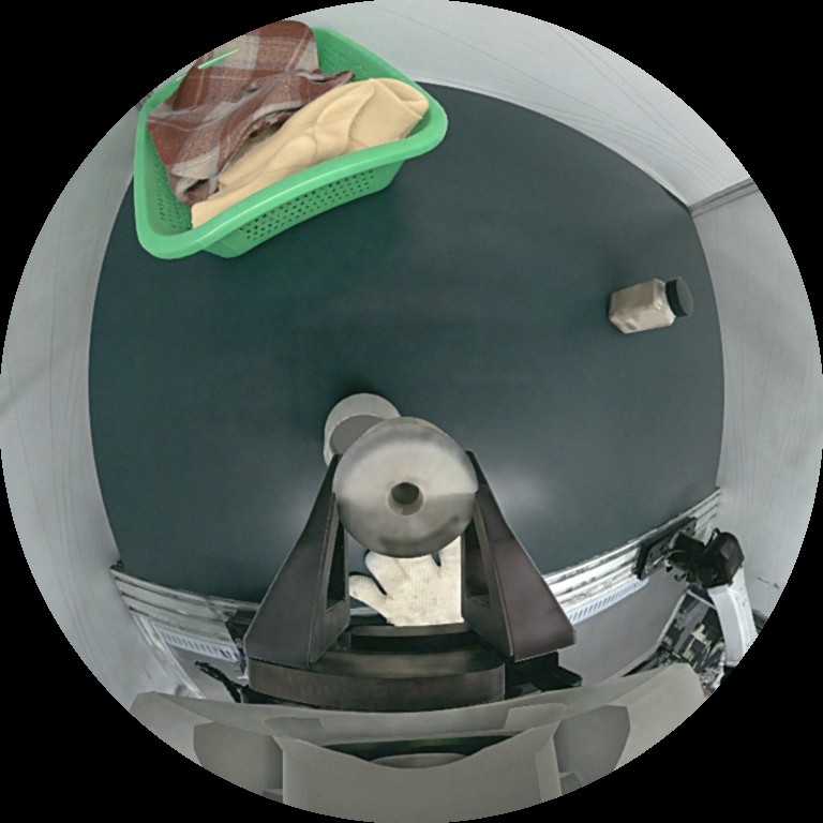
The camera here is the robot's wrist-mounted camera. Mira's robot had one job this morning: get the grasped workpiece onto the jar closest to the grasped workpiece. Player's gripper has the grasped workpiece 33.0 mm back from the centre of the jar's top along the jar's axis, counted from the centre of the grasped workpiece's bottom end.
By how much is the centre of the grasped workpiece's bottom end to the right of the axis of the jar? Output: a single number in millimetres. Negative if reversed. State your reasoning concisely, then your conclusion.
Leading end at [404, 471], jar at [364, 453]
Gap along the axis ≈ 33.0 mm
Pushed straight on, it lands at [396, 455]
Its miss has a component of 32.3 px right
Scale that way ≈ 1.77 px/mm
Offset = 32.3 / 1.77 = 18.2 mm
So: 18.2
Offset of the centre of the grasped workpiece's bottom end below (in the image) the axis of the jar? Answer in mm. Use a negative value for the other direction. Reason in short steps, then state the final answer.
Leading end at [404, 471], jar at [364, 453]
Gap along the axis ≈ 33.0 mm
Pushed straight on, it lands at [396, 455]
Its miss has a component of 2.7 px toward the bottom of the picture
Scale that way ≈ 1.72 px/mm
Offset = 2.7 / 1.72 = 1.6 mm
So: 1.6
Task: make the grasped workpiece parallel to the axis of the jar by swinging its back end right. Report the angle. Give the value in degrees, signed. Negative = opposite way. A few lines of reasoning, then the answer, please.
Leading end at [404, 471]
30 mm back along its center line: [405, 493]
If it were straight, that would be at [416, 493]
The difference has a component of 10.7 px left
At about 2.79 px/mm, that's 10.7 / 2.79 = 3.8 mm
Its back end leans asin(3.8 / 30) = 7° that way, so its leading end points right
So: 7
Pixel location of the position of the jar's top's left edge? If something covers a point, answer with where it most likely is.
[323, 453]
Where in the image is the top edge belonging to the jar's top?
[363, 412]
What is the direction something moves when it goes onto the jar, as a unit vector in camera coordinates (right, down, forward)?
[-0.16, -0.07, 0.98]
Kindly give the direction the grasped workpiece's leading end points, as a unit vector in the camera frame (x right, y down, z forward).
[-0.03, -0.06, 1.00]
